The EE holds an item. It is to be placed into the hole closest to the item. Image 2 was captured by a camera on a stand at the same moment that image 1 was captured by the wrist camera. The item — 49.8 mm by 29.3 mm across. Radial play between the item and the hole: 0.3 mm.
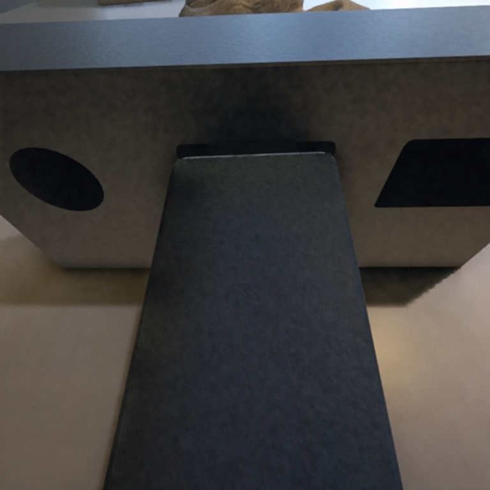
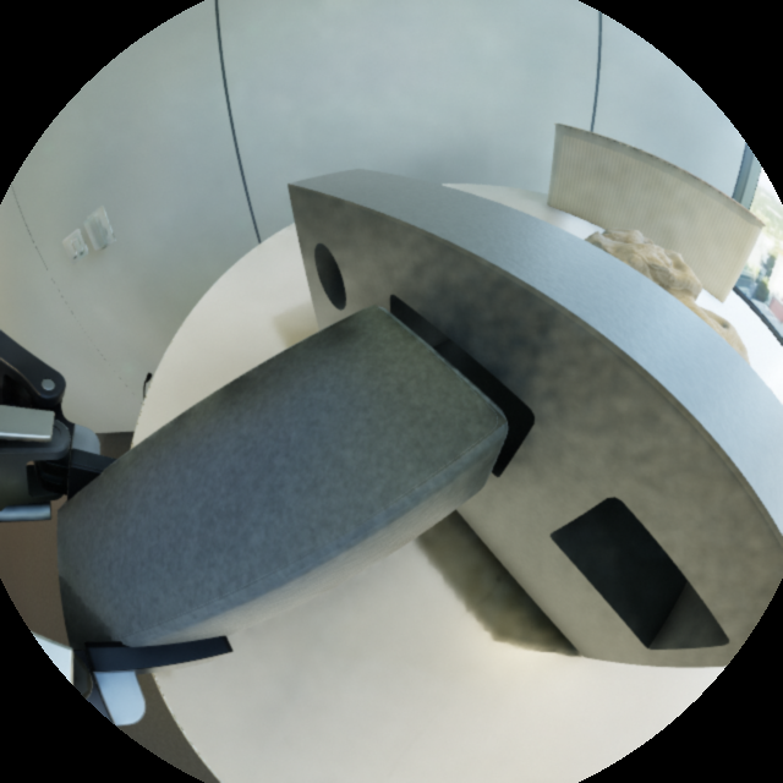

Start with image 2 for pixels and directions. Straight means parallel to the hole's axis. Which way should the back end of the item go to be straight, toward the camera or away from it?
Toward the camera, by 5°.
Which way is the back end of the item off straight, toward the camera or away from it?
Away from the camera, by 5°.
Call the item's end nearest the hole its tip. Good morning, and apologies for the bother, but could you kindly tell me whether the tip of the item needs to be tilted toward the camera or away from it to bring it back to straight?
Away
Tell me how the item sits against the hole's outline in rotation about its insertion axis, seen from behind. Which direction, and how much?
Counterclockwise, 2 degrees
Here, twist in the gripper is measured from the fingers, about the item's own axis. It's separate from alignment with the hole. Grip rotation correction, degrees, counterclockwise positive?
-2°
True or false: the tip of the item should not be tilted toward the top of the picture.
True
